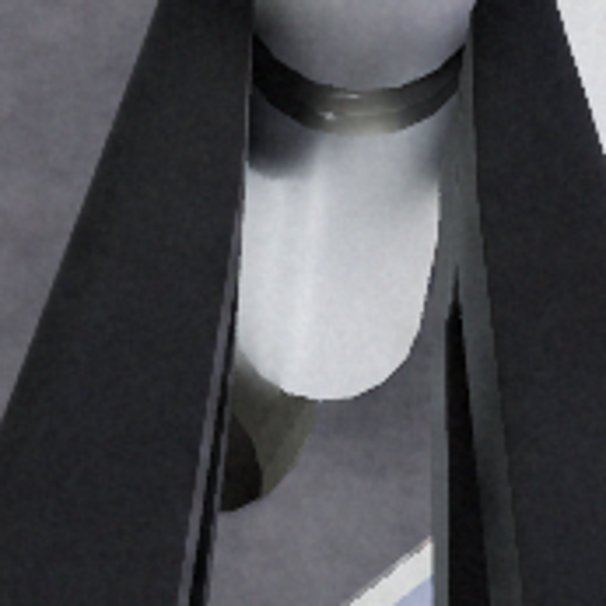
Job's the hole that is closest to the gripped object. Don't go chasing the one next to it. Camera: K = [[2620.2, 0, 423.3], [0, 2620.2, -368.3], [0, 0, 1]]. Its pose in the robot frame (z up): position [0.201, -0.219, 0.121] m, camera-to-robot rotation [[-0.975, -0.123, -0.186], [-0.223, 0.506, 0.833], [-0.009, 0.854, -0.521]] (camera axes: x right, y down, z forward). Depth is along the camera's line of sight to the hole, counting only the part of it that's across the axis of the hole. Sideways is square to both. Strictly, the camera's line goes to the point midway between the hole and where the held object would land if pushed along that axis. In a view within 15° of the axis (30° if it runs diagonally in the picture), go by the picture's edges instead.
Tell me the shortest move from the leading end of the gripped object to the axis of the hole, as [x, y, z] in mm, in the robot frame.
[4.8, 0.1, 0.2]
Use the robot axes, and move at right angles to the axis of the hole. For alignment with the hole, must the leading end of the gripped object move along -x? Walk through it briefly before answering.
Move right ≈ -4.3 mm, along [-0.90, -0.02, 0.43]
Move to the far side ≈ -2.2 mm, along [-0.43, -0.01, -0.90]
x: -4.3 × -0.9 + -2.2 × -0.43 = 4.8 mm
=> No
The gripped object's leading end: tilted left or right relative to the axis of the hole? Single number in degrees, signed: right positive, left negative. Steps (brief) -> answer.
Leading end at (326, 307)
30 mm back along its center line: (346, 88)
If it were straight, that would be at (424, 134)
The difference has a component of 90.8 px left
At about 19.69 px/mm, that's 90.8 / 19.69 = 4.6 mm
Its rear end leans asin(4.6 / 30) = 9° that way, so its leading end points right
=> 9
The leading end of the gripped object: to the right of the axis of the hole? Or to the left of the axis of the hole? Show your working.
Leading end at (326, 307), hole at (202, 396)
Gap along the axis ≈ 20.8 mm
Pushed straight in, it lands at (274, 398)
Its miss has a component of 64.3 px right
Scale that way ≈ 15.0 px/mm
Offset = 64.3 / 15.0 = 4.3 mm
=> Right
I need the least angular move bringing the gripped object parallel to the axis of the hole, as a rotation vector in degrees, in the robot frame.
[-4, 0, -8]
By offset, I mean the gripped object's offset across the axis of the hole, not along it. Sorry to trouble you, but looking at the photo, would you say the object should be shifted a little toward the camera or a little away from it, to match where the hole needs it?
toward
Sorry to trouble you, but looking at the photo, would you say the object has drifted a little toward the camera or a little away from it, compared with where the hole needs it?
away
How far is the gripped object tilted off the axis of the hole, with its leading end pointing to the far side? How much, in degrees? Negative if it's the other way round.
-1
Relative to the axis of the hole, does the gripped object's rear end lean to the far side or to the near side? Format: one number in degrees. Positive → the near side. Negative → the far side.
-1
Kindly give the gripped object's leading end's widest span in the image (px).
188
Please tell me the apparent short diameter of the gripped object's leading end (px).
180
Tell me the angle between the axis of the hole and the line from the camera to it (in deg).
16
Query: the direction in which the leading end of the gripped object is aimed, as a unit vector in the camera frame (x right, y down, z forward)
[-0.06, 0.58, 0.81]
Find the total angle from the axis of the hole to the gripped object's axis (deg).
9
